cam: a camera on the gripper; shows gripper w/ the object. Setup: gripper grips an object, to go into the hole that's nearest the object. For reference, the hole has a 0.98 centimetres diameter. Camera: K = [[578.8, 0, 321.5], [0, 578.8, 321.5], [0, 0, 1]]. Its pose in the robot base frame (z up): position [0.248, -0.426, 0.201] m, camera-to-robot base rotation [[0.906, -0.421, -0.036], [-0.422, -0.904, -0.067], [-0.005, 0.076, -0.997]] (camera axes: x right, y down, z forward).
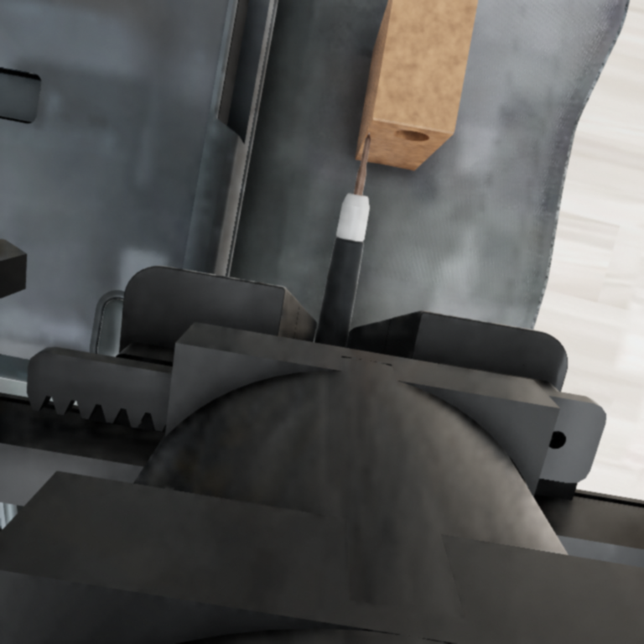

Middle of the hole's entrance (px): x=411, y=135
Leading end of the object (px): x=369, y=132
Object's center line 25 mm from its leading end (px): x=352, y=223
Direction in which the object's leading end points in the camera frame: [0.17, -0.95, -0.25]
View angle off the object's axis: 86°

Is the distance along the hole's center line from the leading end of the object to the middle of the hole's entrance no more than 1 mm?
Yes
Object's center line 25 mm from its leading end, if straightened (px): x=353, y=223
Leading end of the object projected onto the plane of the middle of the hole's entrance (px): x=369, y=131

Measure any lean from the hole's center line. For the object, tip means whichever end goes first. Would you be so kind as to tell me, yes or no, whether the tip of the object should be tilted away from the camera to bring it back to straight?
Yes

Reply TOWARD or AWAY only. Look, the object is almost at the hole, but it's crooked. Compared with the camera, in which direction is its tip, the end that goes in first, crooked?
TOWARD

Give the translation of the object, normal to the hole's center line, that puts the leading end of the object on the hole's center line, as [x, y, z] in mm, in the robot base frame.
[9.2, -6.3, 2.9]

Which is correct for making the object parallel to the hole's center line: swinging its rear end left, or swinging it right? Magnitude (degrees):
1° right

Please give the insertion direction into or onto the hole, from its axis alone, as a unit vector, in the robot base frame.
[0.57, 0.82, 0.00]

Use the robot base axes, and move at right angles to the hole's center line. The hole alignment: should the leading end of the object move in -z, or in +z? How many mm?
3 mm +z

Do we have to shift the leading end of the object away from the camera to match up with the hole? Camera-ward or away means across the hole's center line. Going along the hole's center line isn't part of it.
No

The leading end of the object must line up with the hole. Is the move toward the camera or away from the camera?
Toward

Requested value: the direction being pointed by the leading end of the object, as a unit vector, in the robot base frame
[0.56, 0.81, 0.18]
